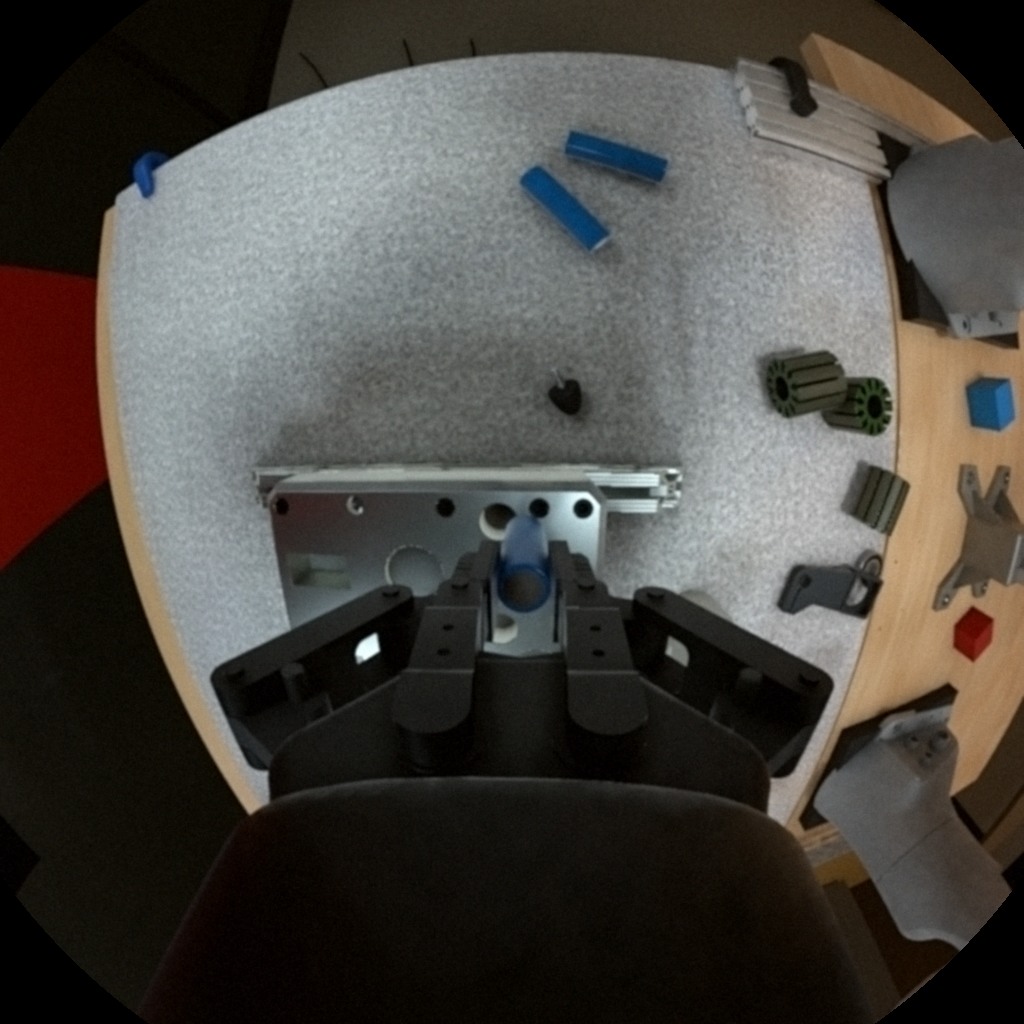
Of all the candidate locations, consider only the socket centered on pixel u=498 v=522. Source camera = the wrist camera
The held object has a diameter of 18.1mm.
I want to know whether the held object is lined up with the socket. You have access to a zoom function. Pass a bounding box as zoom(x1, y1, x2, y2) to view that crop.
zoom(450, 450, 620, 620)
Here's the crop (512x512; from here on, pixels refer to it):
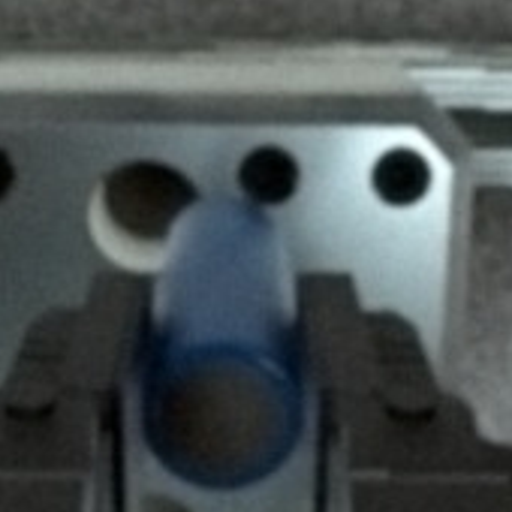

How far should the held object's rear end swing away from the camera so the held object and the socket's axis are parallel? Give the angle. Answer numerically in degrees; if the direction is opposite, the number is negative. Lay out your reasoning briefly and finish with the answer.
If it were straight, the held object would be seen about 18° from end-on
It's seen about 17° from end-on
Its rear end leans 18 - 17 = 1° nearer to the camera, so its leading end points further from the camera
=> 1
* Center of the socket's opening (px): [146, 217]
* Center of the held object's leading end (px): [225, 250]
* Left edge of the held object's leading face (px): [167, 243]
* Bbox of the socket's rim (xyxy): [89, 161, 203, 271]
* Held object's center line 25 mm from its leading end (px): [224, 303]
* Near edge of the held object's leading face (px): [233, 193]
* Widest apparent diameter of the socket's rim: 115 px
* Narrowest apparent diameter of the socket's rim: 110 px
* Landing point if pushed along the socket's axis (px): [226, 235]
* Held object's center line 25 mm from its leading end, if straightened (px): [224, 306]
